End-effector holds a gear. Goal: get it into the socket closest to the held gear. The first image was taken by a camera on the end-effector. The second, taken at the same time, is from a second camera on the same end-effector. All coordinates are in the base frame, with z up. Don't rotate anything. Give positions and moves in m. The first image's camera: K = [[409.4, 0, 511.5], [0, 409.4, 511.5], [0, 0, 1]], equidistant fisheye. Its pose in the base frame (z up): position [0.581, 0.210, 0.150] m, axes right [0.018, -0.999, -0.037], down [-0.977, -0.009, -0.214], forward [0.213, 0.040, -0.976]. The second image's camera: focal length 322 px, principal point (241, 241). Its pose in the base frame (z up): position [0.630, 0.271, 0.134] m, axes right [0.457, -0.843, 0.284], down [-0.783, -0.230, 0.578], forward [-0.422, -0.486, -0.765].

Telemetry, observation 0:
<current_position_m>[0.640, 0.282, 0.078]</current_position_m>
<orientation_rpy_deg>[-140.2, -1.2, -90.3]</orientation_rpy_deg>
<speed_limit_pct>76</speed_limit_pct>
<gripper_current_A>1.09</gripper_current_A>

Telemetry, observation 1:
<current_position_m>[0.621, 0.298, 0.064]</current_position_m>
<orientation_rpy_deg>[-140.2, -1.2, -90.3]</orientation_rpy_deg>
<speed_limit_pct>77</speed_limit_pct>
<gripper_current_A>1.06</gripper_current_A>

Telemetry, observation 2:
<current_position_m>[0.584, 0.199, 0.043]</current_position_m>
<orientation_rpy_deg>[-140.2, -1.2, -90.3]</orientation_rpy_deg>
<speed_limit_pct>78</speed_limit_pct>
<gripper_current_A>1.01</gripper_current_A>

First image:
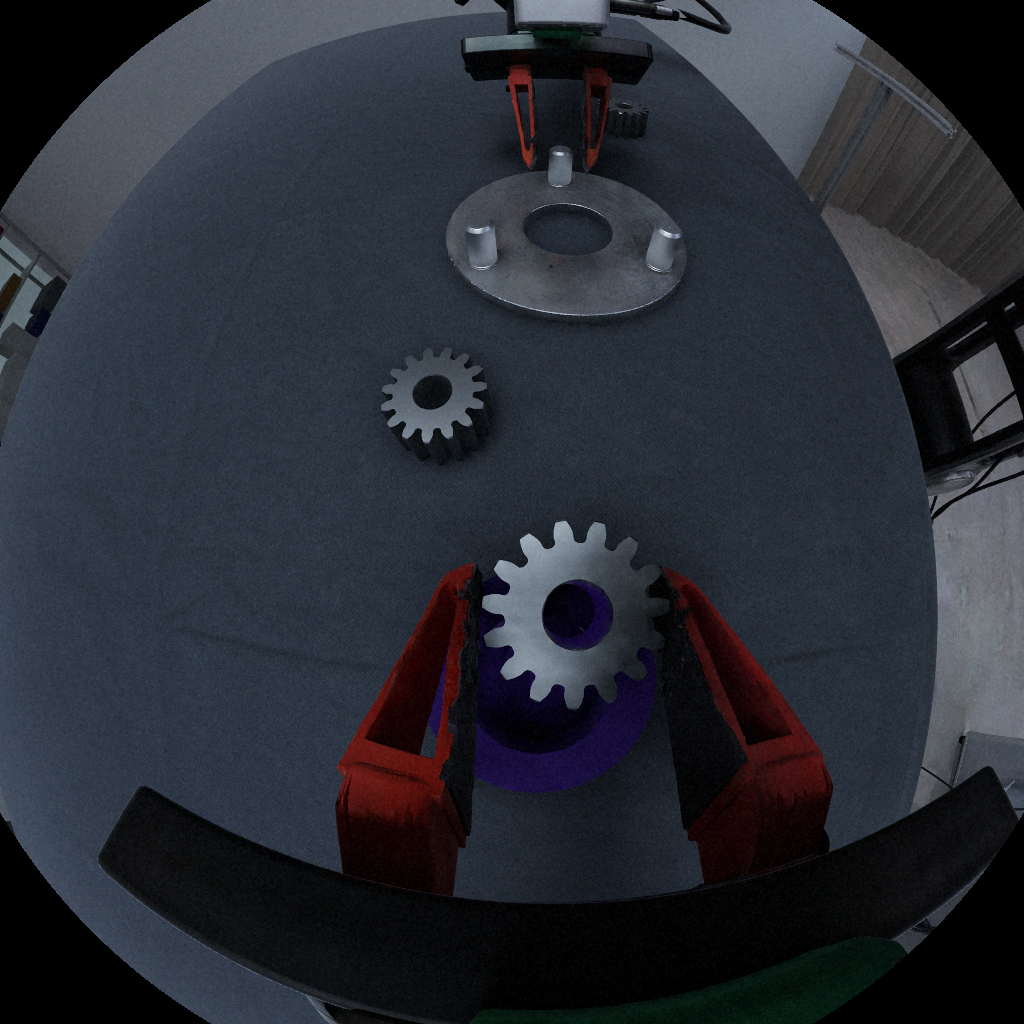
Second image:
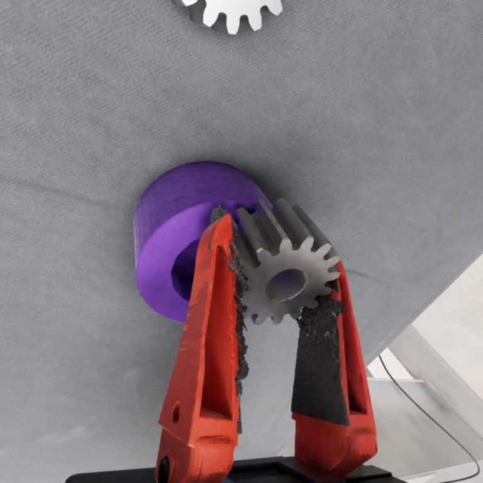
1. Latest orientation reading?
[-140.2, -1.2, -90.3]
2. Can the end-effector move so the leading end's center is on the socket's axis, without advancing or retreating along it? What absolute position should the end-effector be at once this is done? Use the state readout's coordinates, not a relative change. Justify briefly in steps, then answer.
Now at [0.584, 0.199, 0.043]
Move by [-0.023, 0.007, 0.000]
x: 0.584 - 0.023 = 0.561
y: 0.199 + 0.007 = 0.206
z: 0.043 + 0.000 = 0.043
Answer: [0.561, 0.206, 0.043]
